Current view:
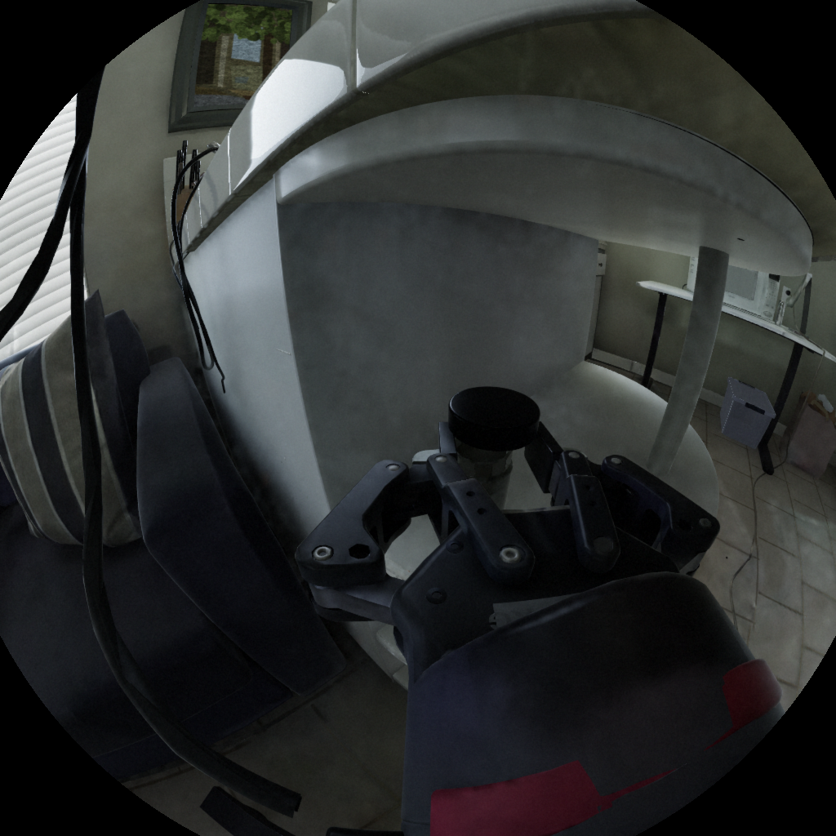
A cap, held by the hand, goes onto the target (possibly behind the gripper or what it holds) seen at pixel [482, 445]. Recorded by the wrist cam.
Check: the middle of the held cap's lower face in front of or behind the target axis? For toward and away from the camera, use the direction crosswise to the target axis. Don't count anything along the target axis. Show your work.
Leading end at (492, 425), target at (482, 445)
Gap along the axis ≈ 31.9 mm
Pushed straight on, it lands at (487, 474)
Its miss has a component of 28.5 px toward the viewer
Scale that way ≈ 1.03 px/mm
Offset = 28.5 / 1.03 = 27.7 mm
Answer: In front
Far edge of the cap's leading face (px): (494, 405)
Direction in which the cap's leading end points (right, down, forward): [0.02, 0.87, 0.49]
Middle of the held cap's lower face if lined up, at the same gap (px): (486, 399)
